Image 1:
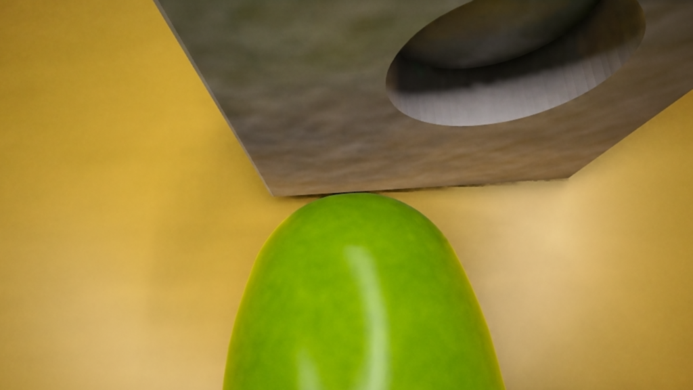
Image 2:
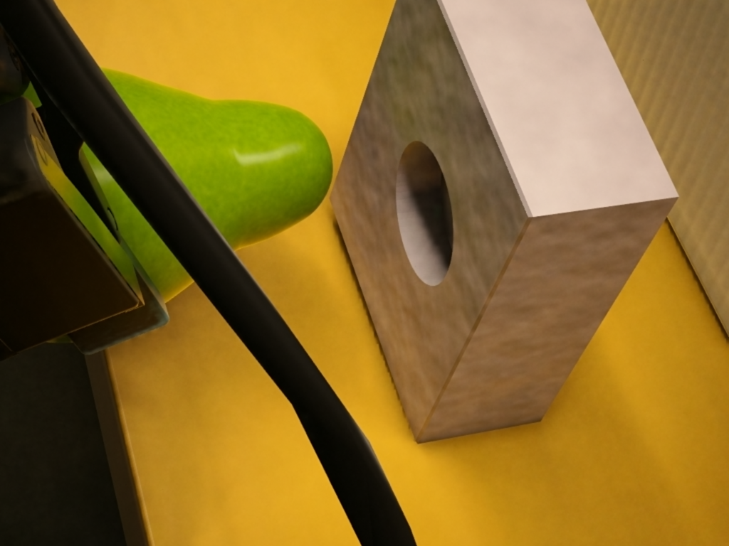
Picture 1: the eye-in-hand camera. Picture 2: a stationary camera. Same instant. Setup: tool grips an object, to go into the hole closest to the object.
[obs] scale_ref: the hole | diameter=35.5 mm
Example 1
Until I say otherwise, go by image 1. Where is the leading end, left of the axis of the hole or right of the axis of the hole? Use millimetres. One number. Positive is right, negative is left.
-24.7
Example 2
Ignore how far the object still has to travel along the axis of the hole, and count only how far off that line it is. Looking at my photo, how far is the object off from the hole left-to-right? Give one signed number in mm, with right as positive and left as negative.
-24.7 mm
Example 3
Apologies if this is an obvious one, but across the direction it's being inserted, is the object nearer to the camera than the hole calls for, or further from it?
further
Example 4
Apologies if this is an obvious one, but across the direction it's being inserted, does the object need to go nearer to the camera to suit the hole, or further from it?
nearer
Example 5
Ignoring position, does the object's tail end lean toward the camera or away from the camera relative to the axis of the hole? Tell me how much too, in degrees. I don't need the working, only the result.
Away, 5 deg
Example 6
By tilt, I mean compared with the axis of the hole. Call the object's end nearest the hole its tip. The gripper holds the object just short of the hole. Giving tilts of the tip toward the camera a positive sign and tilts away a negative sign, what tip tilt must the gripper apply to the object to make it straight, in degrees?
-5°
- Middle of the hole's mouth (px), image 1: (504, 72)
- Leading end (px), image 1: (350, 198)
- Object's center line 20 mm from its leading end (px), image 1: (359, 338)
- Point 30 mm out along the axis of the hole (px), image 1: (543, 275)
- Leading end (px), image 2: (327, 157)
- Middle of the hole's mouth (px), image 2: (423, 213)
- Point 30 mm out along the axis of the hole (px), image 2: (307, 229)
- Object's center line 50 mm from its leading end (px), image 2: (131, 190)
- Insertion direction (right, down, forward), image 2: [0.93, -0.14, 0.34]
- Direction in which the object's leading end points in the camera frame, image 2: [0.95, -0.18, 0.27]
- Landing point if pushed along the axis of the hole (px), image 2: (388, 150)
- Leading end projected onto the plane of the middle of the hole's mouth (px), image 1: (344, 101)
